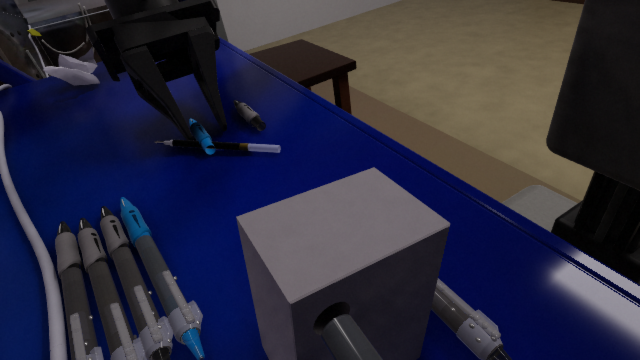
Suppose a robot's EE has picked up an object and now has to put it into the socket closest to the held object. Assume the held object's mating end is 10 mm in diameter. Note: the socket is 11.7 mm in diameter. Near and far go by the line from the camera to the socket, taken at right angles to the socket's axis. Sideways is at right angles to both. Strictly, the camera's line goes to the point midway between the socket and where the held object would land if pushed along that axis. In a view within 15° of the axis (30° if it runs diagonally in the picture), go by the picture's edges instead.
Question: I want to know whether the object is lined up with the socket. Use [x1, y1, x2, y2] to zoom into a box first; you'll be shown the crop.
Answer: [280, 260, 380, 360]
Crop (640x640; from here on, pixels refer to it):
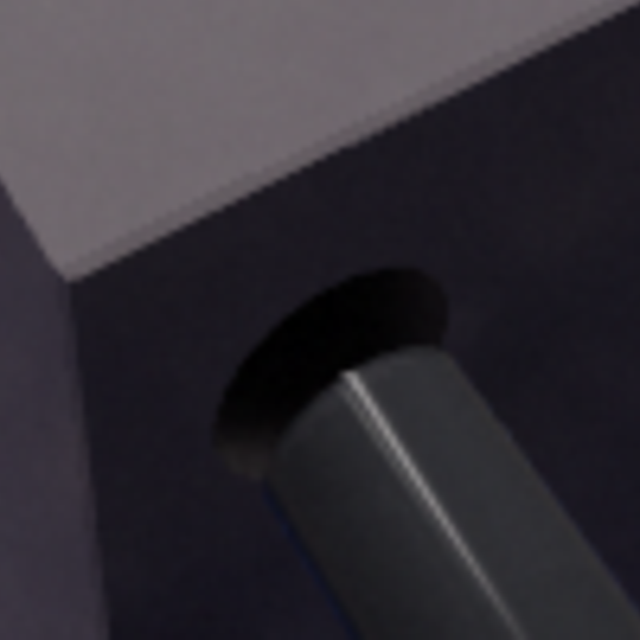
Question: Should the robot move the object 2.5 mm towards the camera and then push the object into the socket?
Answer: Yes. It's already straight, so go ahead.
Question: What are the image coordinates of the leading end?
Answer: [362, 433]
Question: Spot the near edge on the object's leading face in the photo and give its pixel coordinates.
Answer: [328, 385]
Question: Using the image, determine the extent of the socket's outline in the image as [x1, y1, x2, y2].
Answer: [213, 267, 447, 477]
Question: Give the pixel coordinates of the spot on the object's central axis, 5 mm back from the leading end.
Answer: [426, 528]
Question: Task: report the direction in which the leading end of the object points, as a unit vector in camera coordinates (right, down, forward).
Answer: [-0.50, -0.49, 0.71]
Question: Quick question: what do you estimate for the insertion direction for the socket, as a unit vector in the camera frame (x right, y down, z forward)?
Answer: [-0.50, -0.47, 0.72]
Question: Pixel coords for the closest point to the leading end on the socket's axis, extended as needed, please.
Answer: [353, 402]
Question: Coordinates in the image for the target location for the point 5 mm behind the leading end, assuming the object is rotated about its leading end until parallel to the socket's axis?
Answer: [427, 526]
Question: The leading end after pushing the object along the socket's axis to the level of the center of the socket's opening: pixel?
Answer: [342, 404]
